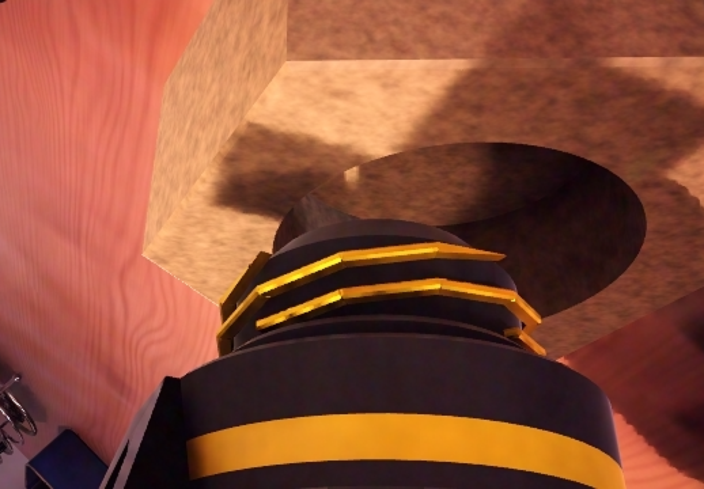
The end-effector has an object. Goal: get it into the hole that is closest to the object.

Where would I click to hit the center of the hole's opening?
[453, 256]
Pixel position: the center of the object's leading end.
[374, 274]
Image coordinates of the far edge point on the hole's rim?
[453, 334]
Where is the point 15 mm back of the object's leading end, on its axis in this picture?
[377, 383]
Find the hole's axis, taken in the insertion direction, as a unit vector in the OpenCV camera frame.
[0.01, -0.85, 0.53]
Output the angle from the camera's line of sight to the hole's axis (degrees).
59
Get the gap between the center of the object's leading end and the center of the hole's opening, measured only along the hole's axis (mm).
9
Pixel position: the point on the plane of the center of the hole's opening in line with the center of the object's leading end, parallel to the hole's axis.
[372, 219]
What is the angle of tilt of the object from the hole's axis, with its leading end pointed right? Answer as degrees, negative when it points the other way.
1
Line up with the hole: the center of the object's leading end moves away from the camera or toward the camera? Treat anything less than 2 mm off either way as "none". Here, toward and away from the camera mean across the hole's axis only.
Away
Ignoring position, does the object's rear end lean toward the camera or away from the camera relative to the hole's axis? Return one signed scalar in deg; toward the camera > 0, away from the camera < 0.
-1
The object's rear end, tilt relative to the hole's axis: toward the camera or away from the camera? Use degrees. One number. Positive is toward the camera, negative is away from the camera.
-1
